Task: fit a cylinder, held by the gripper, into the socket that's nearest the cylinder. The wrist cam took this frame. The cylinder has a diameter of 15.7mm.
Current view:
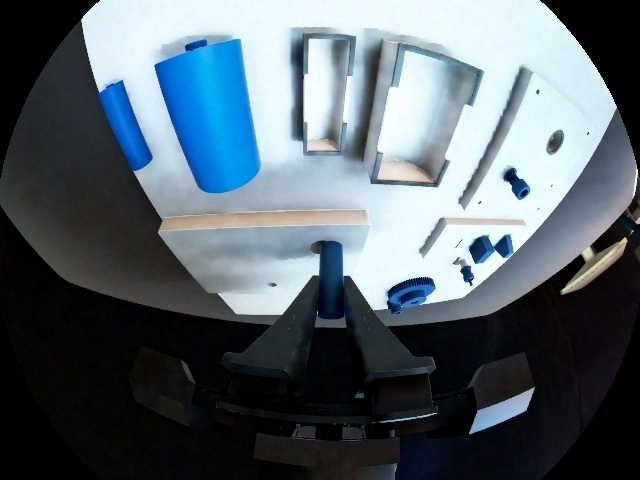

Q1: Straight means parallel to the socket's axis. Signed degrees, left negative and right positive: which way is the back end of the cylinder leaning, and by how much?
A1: -5°
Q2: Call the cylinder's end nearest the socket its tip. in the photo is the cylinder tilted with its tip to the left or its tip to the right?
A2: right
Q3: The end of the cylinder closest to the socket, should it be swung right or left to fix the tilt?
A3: It should be swung left.
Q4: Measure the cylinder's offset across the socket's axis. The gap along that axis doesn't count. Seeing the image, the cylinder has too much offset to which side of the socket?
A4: The right
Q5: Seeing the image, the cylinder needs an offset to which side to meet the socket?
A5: The left
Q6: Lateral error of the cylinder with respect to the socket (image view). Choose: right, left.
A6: Right
